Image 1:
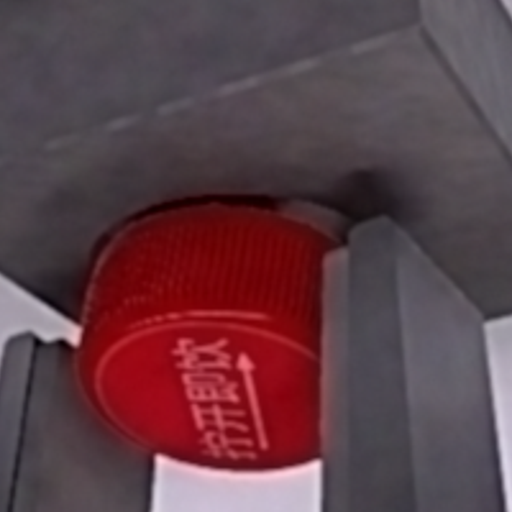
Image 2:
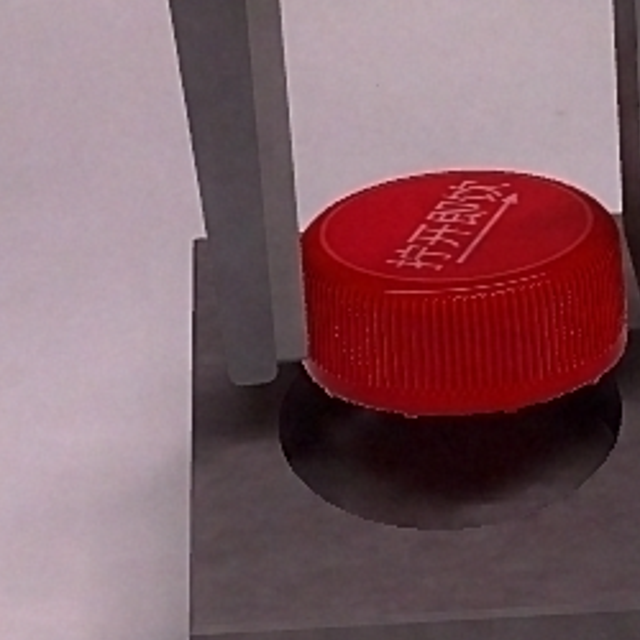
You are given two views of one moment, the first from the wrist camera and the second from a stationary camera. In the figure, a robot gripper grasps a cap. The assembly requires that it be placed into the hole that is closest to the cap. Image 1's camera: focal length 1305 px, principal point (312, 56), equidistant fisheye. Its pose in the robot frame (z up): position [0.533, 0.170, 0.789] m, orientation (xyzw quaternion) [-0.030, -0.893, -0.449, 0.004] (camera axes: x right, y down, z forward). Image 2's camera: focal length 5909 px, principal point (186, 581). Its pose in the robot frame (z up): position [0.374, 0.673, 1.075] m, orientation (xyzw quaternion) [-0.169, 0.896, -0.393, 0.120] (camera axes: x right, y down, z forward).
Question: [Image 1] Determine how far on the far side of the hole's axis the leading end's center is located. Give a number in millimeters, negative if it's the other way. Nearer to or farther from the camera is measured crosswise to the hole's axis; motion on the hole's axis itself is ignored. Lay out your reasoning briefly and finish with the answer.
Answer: Image 1: leading end at (237, 301), hole at (236, 269)
Image 2: leading end at (464, 350), hole at (449, 416)
Let g be the gap along the axis, d the offset away from image 1's camera, and s the offset to the right in image 1
s ≈ 0.1 mm
In image 1 it looks 3.3 mm out along the axis: 0.89 g + 0.46 d = 3.3
In image 2 it looks 6.0 mm out along the axis: 0.76 g - 0.56 d - 0.32 s = 6.0
Solving: g = 5.5 mm, d = -3.4 mm
Final answer: -3.4
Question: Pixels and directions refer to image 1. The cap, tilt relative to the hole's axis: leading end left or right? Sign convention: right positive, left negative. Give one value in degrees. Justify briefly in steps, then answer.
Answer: Leading end at (237, 301)
10 mm back along its center line: (225, 380)
If it were straight, that would be at (238, 392)
The difference has a component of 12.8 px left
At about 10.21 px/mm, that's 12.8 / 10.21 = 1.3 mm
Its back end leans asin(1.3 / 10) = 7° that way, so its leading end points right
Final answer: 7
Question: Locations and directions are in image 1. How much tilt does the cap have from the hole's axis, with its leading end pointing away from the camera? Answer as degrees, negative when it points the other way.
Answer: 13
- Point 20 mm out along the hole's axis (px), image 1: (238, 446)
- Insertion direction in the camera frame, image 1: [-0.03, -0.80, 0.60]
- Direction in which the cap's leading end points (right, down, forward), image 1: [0.08, -0.64, 0.76]
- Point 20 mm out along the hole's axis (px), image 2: (437, 247)
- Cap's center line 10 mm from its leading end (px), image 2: (457, 251)
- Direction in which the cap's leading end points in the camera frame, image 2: [0.08, 0.89, 0.45]
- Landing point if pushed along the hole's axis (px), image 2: (467, 395)
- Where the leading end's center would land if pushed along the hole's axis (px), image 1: (237, 255)
